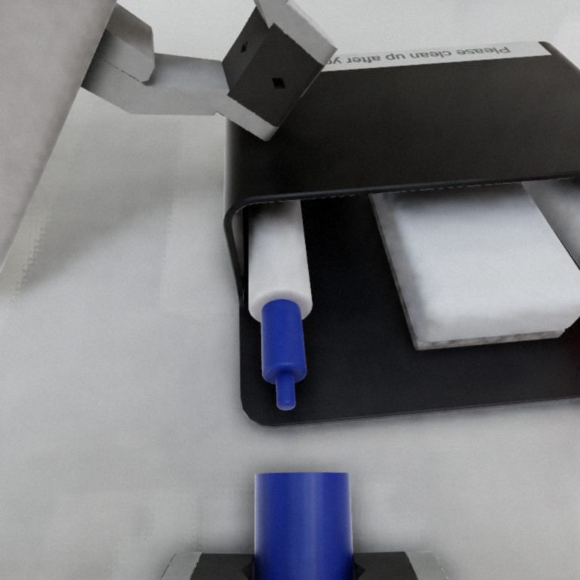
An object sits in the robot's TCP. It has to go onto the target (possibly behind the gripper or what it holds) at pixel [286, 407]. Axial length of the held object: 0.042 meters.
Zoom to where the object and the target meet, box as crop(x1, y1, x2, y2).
crop(160, 250, 460, 550)
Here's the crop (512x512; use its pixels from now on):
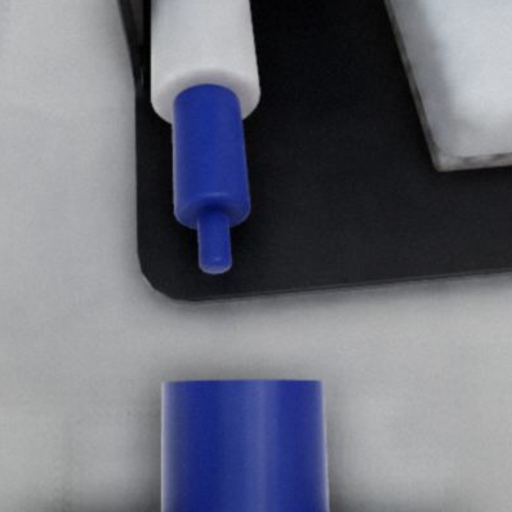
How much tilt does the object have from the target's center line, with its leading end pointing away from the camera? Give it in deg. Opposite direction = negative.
-11.8
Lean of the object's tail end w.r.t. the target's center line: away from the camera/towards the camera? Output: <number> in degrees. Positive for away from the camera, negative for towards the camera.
11.8
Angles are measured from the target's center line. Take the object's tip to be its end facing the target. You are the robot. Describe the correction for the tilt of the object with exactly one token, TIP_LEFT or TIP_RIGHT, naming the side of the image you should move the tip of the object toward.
TIP_LEFT
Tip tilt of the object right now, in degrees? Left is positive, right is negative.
-4.4°
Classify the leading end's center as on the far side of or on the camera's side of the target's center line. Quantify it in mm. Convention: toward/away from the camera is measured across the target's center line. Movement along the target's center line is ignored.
camera's side, 4 mm
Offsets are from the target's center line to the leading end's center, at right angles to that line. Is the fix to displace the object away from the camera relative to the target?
Yes
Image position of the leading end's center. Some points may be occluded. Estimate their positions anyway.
x=242, y=382
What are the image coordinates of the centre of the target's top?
x=215, y=269
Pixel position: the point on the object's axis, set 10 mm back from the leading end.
x=244, y=480
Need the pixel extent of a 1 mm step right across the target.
7.4
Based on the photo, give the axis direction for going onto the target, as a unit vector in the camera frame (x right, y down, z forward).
[-0.08, -0.79, 0.61]
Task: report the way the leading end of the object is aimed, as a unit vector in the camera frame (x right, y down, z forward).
[-0.01, -0.90, 0.43]
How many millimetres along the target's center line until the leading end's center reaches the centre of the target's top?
15 mm
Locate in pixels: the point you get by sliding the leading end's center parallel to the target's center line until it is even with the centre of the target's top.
x=231, y=257
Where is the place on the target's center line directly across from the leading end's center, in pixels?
x=225, y=391
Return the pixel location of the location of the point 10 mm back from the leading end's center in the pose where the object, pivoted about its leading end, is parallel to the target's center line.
x=251, y=479
